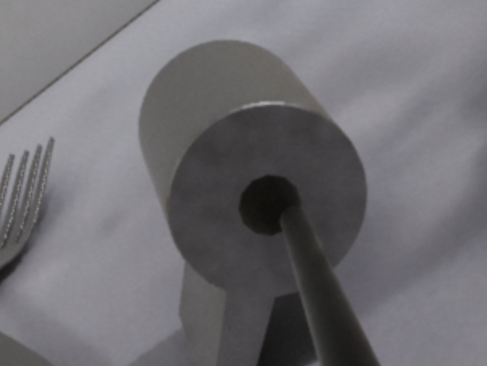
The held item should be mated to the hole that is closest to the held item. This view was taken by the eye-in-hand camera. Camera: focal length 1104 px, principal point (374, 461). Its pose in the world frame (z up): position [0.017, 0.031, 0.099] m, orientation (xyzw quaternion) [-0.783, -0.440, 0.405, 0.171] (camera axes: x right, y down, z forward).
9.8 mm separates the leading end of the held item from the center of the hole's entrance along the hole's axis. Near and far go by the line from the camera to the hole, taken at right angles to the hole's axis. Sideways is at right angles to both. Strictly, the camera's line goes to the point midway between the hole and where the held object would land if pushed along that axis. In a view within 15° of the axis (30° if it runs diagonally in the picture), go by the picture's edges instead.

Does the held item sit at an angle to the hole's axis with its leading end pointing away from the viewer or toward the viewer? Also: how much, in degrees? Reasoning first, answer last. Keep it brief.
If it were straight, the held item would be seen about 25° from end-on
It's seen about 12° from end-on
Its back end leans 25 - 12 = 13° toward the viewer, so its leading end points away from the viewer
So: 13° away
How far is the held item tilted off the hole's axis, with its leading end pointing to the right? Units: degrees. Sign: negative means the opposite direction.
2
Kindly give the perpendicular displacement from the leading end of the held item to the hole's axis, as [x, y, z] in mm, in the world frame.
[0.0, -2.3, -0.2]
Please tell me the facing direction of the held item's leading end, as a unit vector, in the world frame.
[-0.97, 0.02, -0.23]
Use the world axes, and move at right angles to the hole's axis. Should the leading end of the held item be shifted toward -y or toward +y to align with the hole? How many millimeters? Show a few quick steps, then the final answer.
Move to the right ≈ -2.3 mm, along [0.00, 1.00, -0.08]
Move away from the viewer ≈ 0.3 mm, along [0.00, -0.08, -1.00]
y: -2.3 × 1.0 + 0.3 × -0.08 = -2.3 mm
So: 2.3 mm -y
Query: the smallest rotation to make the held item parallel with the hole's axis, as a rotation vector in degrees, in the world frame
[0, 13, 1]
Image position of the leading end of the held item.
(293, 218)
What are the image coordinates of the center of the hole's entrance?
(270, 205)
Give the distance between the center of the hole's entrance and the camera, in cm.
19.8 cm
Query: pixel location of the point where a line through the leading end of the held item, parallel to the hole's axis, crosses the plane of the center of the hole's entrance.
(280, 197)
